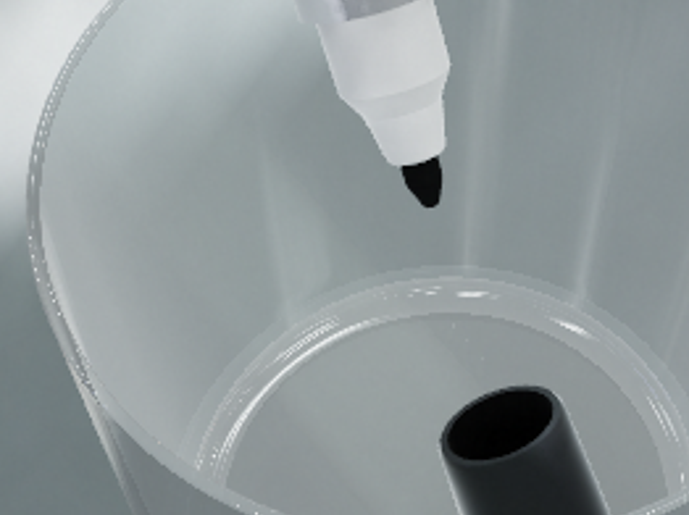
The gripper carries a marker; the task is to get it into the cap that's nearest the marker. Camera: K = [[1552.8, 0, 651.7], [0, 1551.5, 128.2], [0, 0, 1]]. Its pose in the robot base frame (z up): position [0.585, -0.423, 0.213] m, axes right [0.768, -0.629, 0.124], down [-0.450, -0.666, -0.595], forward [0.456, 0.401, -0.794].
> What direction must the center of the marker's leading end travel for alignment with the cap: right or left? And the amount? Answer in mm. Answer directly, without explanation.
Left, 1.7 mm
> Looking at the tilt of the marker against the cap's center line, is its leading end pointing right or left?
Left
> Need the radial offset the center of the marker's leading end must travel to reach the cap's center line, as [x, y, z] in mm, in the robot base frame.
[-0.6, 2.6, -1.9]
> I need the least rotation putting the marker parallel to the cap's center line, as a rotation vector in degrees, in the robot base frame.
[4, -5, 3]
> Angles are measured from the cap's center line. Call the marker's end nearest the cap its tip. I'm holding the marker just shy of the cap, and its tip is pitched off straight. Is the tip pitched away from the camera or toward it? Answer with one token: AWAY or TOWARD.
TOWARD
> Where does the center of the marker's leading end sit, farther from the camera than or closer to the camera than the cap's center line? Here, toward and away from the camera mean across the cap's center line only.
Closer
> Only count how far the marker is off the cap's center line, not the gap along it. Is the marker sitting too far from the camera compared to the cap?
No
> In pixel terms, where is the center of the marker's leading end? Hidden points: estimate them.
(432, 206)
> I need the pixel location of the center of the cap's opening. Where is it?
(500, 424)
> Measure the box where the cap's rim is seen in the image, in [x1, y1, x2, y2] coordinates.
[447, 389, 553, 460]
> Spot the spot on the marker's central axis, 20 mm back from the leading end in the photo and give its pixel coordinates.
(382, 37)
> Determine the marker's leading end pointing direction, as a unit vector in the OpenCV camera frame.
[0.22, 0.92, 0.31]
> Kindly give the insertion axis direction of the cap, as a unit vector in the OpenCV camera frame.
[0.27, 0.87, 0.41]
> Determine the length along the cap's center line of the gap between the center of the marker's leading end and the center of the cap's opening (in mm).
31.5 mm
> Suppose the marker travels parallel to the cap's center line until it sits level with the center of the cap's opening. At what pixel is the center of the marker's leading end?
(518, 430)
